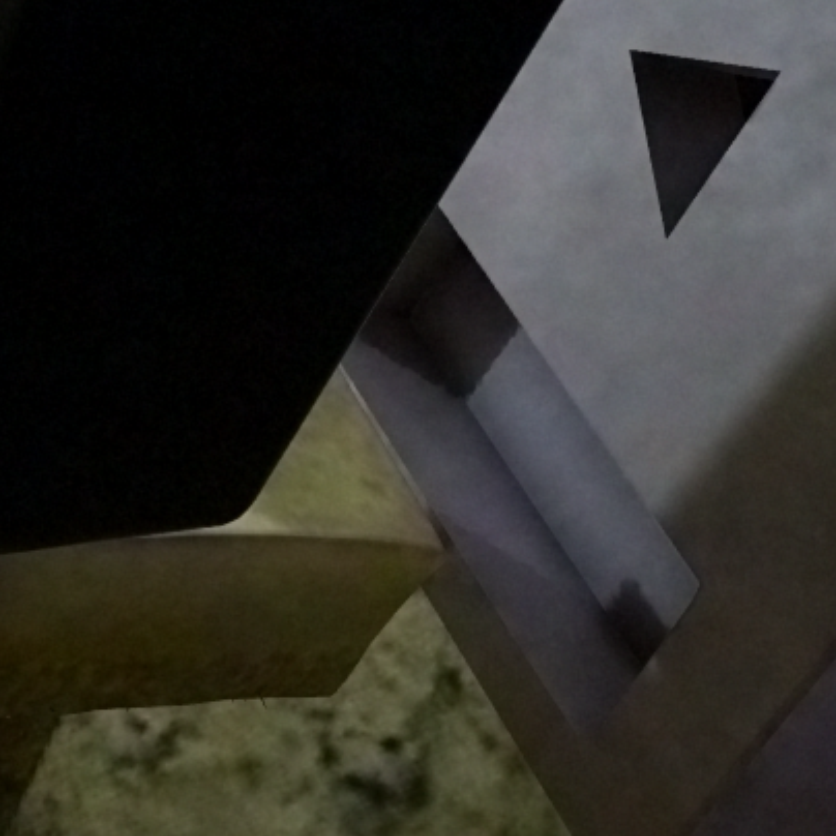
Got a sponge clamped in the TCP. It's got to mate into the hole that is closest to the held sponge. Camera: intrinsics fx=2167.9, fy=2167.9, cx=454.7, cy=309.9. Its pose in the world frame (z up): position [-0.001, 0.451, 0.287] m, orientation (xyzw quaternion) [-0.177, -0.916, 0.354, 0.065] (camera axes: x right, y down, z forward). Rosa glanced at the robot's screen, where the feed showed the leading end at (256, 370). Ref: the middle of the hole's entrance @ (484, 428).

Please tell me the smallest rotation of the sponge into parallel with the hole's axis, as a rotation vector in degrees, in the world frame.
[0, -1, 0]
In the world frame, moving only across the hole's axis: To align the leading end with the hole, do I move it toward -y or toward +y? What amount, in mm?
1.2 mm +y
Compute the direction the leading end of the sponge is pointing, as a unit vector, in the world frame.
[-0.84, -0.08, -0.53]
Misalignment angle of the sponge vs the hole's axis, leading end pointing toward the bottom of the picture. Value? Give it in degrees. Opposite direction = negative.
-1
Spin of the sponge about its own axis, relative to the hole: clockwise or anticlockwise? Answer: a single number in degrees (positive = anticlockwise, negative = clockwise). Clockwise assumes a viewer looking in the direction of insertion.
-1
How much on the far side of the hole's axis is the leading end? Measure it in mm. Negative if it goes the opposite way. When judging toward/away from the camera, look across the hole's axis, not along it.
-2.5
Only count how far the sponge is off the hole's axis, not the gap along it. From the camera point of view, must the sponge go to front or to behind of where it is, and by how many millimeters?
To behind, 2.5 mm
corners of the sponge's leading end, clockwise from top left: (176, 81), (460, 539), (347, 703), (94, 237)
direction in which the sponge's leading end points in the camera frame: [0.76, 0.07, 0.65]
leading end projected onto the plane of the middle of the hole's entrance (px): (502, 391)
